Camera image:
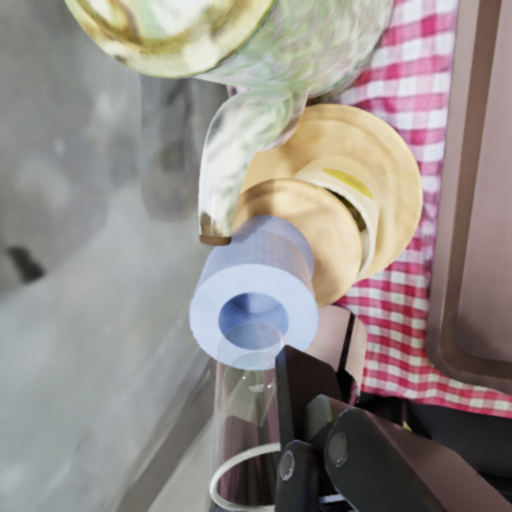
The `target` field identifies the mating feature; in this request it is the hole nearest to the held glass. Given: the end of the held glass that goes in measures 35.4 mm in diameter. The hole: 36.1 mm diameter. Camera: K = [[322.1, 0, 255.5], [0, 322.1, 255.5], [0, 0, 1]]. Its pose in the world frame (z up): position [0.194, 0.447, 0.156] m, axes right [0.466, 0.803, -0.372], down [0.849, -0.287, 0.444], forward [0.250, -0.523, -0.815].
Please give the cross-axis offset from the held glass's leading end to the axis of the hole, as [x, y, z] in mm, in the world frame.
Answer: [2.4, -1.1, 0.1]
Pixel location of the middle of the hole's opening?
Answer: (253,322)
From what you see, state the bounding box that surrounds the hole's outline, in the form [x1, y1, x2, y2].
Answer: [218, 292, 289, 349]
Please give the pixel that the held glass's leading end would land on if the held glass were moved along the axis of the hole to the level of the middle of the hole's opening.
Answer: (253,318)
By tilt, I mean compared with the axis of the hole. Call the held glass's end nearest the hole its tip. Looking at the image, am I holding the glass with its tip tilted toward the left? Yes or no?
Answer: Yes
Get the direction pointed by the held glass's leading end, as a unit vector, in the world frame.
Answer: [-0.28, -0.41, -0.87]
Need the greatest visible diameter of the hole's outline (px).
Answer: 71 px
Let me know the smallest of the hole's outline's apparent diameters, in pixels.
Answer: 58 px
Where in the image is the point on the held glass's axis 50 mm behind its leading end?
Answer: (271,462)
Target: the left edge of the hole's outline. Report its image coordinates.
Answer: (218,320)
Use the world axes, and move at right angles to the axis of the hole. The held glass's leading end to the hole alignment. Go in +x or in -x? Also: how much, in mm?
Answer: +x, 2 mm
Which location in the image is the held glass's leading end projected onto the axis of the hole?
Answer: (252,349)
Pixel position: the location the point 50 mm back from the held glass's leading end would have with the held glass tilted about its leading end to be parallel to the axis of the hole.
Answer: (244,455)
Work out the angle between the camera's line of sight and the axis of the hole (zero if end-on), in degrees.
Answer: 37°
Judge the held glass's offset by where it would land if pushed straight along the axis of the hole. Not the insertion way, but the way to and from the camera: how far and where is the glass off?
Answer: 3 mm too close to the camera
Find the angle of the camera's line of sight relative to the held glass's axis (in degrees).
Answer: 47°
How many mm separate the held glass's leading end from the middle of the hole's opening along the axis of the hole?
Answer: 20 mm
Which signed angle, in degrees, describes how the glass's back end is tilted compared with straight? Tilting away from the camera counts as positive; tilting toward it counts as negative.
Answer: +5°
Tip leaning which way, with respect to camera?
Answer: Toward the camera.
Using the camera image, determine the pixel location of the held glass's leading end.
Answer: (251,345)
